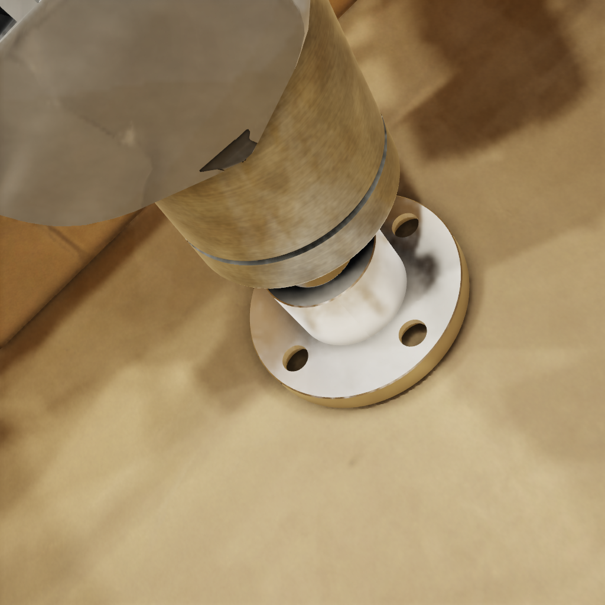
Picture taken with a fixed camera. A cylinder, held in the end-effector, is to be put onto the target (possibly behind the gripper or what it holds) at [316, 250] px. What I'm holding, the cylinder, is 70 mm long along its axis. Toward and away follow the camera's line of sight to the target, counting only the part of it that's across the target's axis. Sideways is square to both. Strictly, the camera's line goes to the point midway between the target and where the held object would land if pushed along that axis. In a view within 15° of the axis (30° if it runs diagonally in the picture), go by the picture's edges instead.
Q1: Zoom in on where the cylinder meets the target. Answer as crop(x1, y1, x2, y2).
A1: crop(180, 70, 480, 370)
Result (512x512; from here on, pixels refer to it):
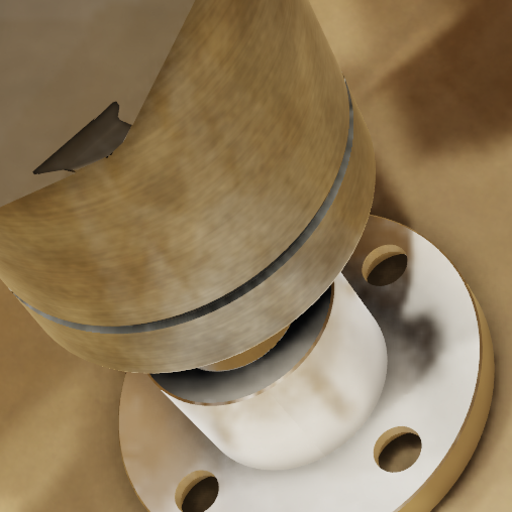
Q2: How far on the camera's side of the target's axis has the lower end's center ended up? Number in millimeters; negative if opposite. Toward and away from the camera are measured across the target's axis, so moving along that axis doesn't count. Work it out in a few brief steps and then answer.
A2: Lower end at (192, 209), target at (232, 308)
Gap along the axis ≈ 3.9 mm
Pushed straight on, it lands at (204, 224)
Its miss has a component of 81.9 px away from the camera
Scale that way ≈ 5.67 px/mm
Offset = 81.9 / 5.67 = 14.4 mm
Answer: -14.4
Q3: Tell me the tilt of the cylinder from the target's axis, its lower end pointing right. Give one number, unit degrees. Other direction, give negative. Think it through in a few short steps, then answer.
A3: Lower end at (192, 209)
10 mm back along its center line: (164, 165)
If it were straight, that would be at (159, 168)
The difference has a component of 5.8 px right
At about 7.75 px/mm, that's 5.8 / 7.75 = 0.7 mm
Its back end leans asin(0.7 / 10) = 4° that way, so its lower end points left
Answer: -4
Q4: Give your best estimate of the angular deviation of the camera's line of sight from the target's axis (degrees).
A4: 40
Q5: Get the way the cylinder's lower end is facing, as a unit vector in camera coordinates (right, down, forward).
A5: [0.35, 0.48, 0.80]
